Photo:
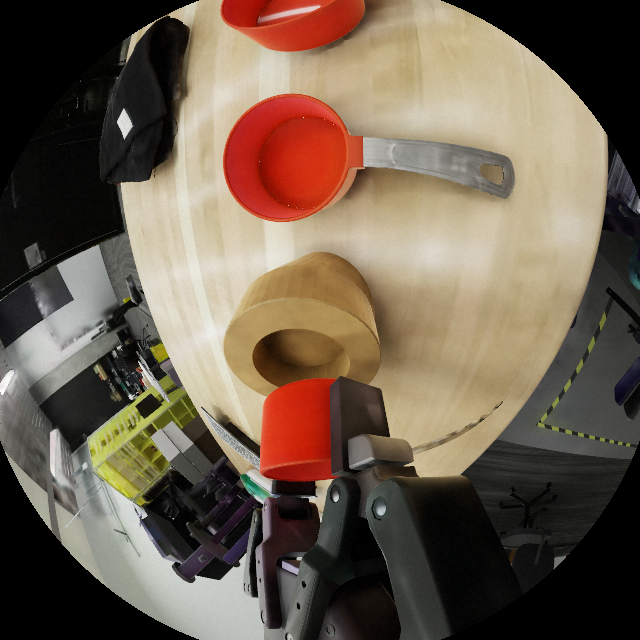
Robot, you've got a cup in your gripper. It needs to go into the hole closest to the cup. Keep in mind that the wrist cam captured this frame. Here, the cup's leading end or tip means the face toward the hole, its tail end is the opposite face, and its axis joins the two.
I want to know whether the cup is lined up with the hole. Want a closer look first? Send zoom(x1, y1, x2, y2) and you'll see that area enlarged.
zoom(200, 300, 460, 560)
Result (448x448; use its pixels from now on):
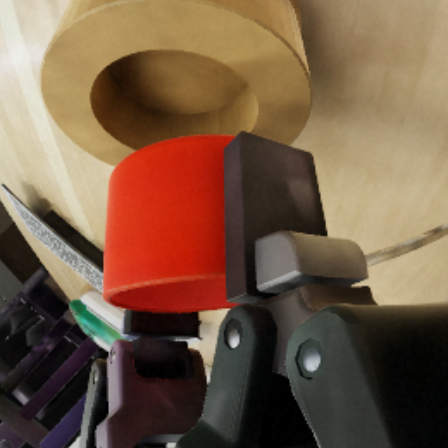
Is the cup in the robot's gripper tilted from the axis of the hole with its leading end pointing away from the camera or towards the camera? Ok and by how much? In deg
4° towards
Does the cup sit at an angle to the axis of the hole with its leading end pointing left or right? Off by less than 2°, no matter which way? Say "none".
Left
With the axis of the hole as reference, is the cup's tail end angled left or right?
Right
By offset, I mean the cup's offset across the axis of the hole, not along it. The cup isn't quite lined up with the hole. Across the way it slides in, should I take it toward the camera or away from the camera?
toward
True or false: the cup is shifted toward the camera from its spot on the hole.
False
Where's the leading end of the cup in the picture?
(197, 177)
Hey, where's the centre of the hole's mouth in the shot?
(173, 112)
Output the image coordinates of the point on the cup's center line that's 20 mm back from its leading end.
(205, 242)
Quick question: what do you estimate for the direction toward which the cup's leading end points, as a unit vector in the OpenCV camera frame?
[-0.11, -0.68, 0.72]
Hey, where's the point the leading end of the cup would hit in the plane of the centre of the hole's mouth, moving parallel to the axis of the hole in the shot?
(200, 122)
